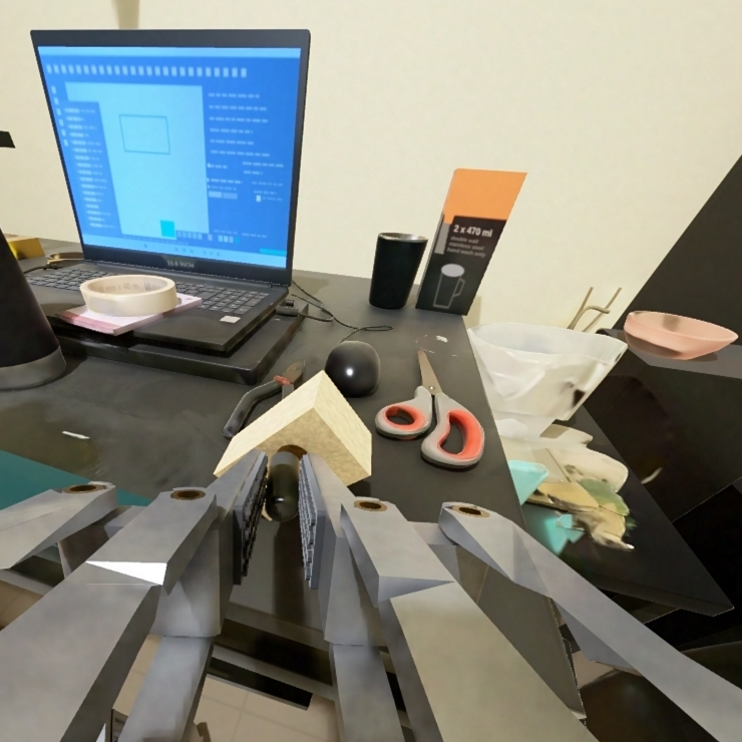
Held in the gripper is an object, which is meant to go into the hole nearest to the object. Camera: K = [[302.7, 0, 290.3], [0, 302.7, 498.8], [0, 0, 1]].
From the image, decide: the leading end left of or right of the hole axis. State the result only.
left

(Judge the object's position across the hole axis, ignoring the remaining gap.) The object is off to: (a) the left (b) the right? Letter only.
a

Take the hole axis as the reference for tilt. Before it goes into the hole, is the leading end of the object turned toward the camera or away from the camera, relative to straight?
away

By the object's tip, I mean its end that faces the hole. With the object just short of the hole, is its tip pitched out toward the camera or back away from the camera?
Back away from the camera

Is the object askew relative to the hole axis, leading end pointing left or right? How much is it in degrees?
7.8° left

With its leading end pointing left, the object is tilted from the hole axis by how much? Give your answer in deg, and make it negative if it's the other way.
7.8
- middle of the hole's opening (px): x=292, y=459
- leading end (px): x=284, y=464
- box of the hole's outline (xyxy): [275, 444, 310, 473]
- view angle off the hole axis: 39.9°
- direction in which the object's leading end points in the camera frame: [0.03, -0.67, 0.74]
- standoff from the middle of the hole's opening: 5.8 mm
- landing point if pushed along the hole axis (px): x=286, y=457
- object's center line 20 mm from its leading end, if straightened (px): x=275, y=493
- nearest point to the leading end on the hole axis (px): x=290, y=466
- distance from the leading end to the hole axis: 3.2 mm
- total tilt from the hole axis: 10.1°
